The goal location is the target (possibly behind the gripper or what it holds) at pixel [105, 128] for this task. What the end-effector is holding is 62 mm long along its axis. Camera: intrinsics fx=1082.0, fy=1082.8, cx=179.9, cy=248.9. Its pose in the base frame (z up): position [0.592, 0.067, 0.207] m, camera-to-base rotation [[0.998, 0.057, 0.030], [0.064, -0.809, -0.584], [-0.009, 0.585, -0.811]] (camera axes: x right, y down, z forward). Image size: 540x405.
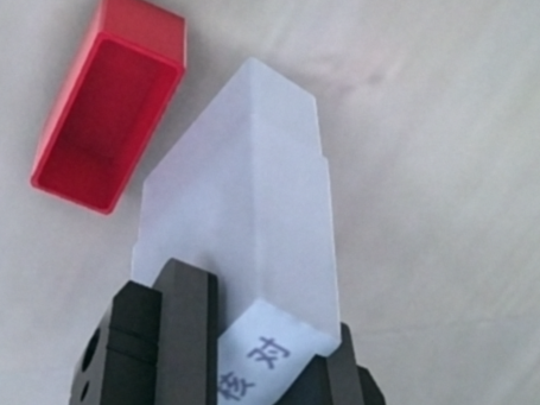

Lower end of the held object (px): (226, 142)
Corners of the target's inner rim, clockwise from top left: (102, 35), (181, 69), (107, 212), (34, 184)
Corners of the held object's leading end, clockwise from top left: (250, 55), (317, 98), (205, 219), (141, 183)
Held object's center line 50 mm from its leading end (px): (226, 330)
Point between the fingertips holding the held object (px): (230, 365)
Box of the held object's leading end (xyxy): [141, 55, 317, 219]
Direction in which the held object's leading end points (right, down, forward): [0.03, -0.64, 0.77]
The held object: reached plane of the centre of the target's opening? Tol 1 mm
No
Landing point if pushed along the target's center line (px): (225, 124)
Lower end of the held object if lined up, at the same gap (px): (102, 146)
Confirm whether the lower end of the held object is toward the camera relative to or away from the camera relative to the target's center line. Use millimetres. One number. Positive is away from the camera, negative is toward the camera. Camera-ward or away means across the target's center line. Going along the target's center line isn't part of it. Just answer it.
-2.0
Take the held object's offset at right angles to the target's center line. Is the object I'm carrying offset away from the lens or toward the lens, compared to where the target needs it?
It's offset toward the lens.
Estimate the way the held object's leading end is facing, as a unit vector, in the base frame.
[0.02, 0.07, -1.00]
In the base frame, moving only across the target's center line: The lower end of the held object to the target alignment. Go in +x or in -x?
-x
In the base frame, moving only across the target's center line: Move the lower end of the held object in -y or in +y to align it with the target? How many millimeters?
-y, 2.5 mm
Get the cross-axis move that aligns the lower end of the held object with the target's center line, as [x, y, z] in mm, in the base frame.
[-22.9, -2.5, 0.0]
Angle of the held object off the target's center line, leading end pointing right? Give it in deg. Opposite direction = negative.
1
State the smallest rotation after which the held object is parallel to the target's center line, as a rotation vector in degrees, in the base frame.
[-4, 1, 0]
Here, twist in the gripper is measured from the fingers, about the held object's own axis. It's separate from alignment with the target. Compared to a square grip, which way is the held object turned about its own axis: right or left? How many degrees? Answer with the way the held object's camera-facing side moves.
Right, 10°
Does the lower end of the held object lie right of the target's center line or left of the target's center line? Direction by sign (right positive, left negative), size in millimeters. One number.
23.0
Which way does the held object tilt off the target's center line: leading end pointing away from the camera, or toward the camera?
Toward
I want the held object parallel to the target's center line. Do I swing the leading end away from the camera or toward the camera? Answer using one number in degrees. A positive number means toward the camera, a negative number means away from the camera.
-4
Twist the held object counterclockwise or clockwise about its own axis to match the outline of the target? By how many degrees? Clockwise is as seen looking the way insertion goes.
Counterclockwise, 10°
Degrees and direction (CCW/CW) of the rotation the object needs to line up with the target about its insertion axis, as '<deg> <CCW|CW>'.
10 CCW
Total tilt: 4°
